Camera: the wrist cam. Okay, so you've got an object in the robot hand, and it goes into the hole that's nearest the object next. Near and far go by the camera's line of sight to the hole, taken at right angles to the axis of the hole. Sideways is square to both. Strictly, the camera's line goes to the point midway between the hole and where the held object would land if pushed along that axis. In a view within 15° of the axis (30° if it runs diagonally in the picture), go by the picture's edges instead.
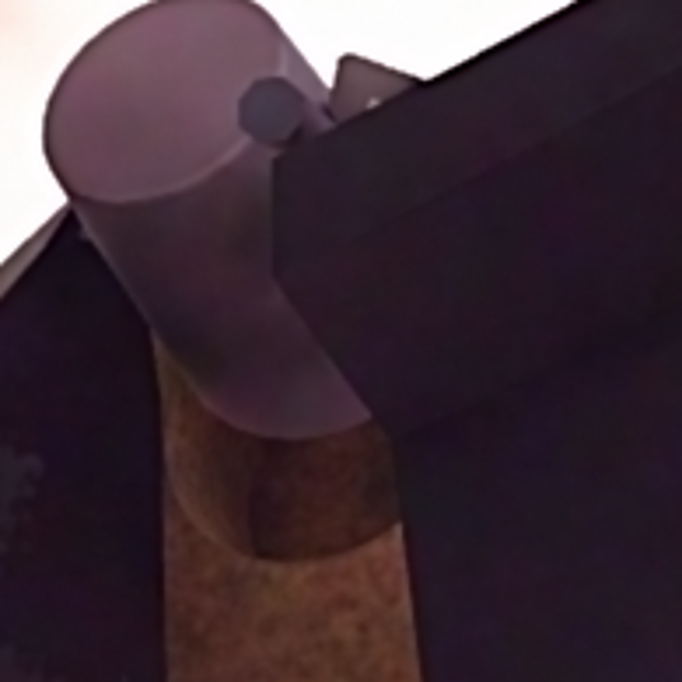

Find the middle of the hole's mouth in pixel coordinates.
[312, 408]
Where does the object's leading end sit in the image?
[313, 302]
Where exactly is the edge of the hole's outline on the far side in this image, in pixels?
[237, 311]
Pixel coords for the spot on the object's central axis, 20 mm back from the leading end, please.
[232, 192]
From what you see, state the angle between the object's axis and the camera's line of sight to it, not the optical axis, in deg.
36.1
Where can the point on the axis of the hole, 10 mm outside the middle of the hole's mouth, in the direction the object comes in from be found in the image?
[270, 361]
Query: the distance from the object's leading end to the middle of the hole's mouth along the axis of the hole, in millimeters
8
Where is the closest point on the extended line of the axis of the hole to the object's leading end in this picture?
[281, 373]
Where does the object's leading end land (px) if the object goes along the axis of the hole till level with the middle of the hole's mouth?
[342, 340]
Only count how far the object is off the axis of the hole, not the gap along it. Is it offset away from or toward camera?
Away
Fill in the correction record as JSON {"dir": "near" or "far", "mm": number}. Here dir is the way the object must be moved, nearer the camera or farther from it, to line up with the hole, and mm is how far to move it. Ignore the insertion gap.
{"dir": "near", "mm": 4}
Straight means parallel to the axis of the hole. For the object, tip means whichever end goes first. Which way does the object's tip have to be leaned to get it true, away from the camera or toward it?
Toward
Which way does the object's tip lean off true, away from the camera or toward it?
Away
